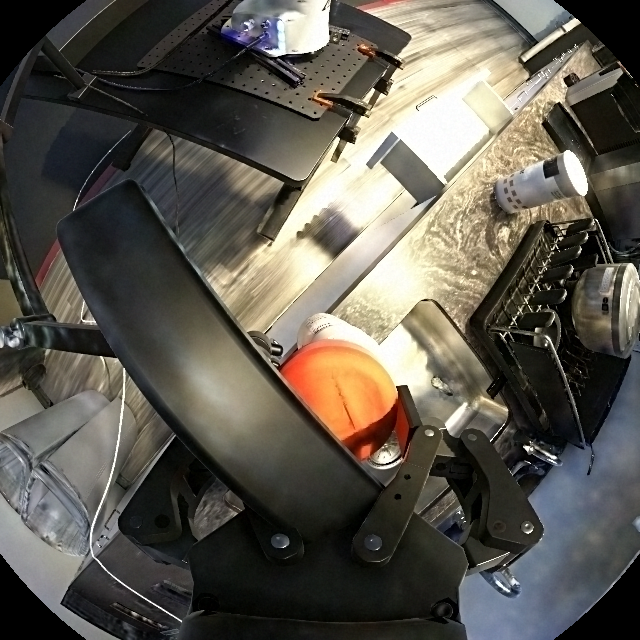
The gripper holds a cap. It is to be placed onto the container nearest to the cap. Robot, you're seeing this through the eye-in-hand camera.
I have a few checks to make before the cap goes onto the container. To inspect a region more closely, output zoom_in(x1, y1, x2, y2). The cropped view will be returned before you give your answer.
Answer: zoom_in(200, 240, 420, 460)
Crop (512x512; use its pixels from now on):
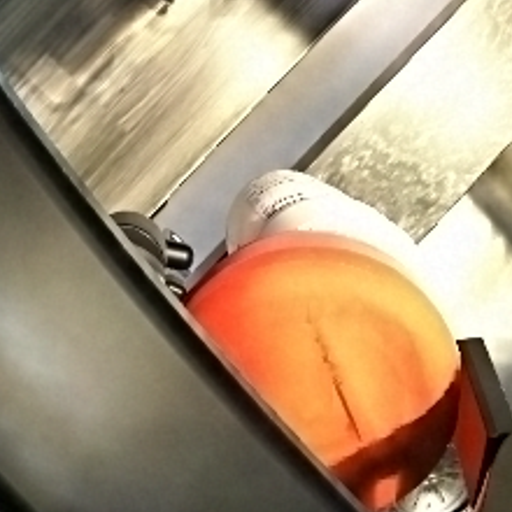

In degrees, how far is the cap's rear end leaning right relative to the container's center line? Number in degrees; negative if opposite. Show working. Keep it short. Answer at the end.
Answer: Leading end at (311, 357)
30 mm back along its center line: (308, 404)
If it were straight, that would be at (336, 404)
The difference has a component of 27.8 px left
At about 4.3 px/mm, that's 27.8 / 4.3 = 6.5 mm
Its rear end leans asin(6.5 / 30) = 13° that way, so its leading end points right
So: -13

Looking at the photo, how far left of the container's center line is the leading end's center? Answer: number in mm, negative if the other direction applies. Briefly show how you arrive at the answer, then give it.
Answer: Leading end at (311, 357), container at (346, 301)
Gap along the axis ≈ 56.3 mm
Pushed straight on, it lands at (279, 300)
Its miss has a component of 67.0 px left
Scale that way ≈ 2.73 px/mm
Offset = 67.0 / 2.73 = 24.5 mm
So: +24.5
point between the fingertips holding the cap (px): (308, 352)
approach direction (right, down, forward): [-0.15, -0.11, 0.98]
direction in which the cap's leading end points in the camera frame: [0.07, -0.10, 0.99]
